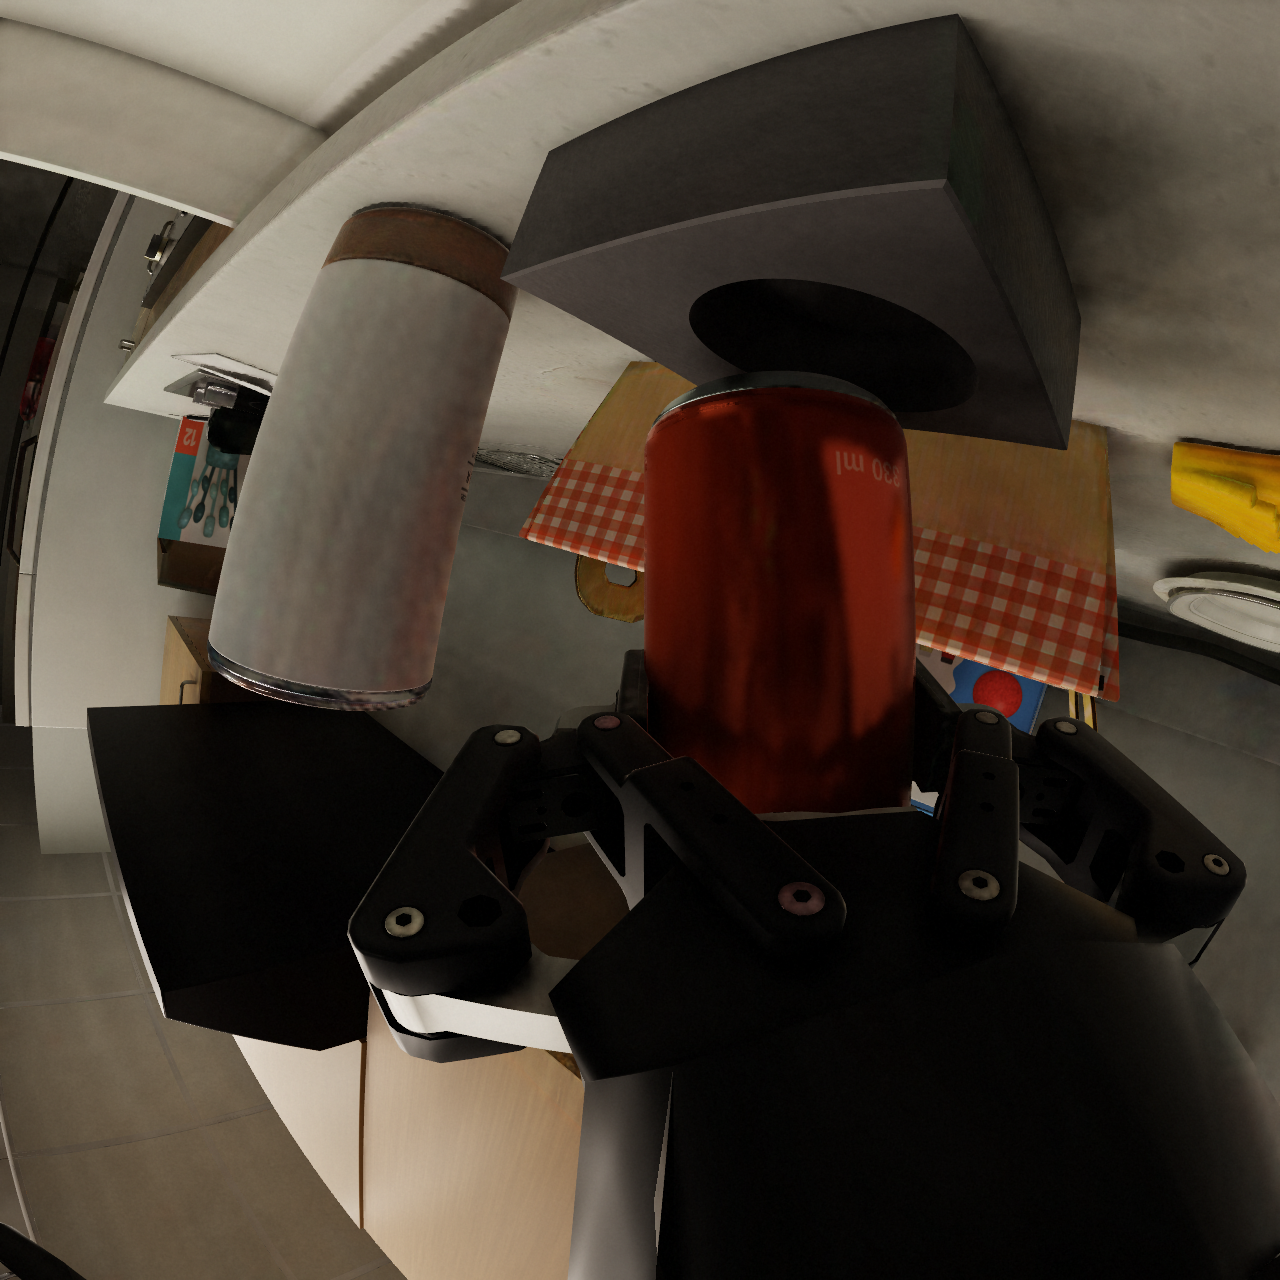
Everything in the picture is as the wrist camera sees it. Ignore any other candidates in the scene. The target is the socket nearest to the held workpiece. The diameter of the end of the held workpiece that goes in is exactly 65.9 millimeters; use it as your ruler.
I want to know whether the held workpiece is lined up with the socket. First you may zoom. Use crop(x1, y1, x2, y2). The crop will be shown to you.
crop(460, 80, 1190, 810)
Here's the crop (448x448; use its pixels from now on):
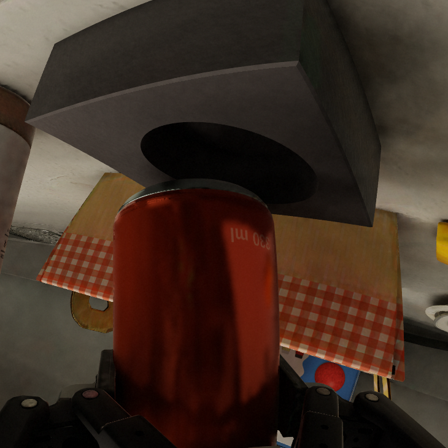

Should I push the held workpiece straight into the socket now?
No. Swing the held workpiece's tail end 16° left and 5° farther from the camera, pivoting on its leading end. Move the held workpiece 10.7 mm right and 19.6 mm closer to the camera. Then guide it straight in.
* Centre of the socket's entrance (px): [228, 168]
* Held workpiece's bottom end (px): [192, 203]
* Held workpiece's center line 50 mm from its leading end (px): [196, 322]
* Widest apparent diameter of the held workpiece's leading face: 131 px
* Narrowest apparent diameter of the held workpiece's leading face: 47 px
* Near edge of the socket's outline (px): [241, 128]
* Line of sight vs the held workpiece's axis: 69°
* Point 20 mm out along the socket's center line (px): [217, 217]
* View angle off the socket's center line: 67°
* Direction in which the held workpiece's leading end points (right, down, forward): [0.00, -1.00, 0.02]
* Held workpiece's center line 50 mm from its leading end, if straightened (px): [162, 318]
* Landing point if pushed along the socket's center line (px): [198, 179]
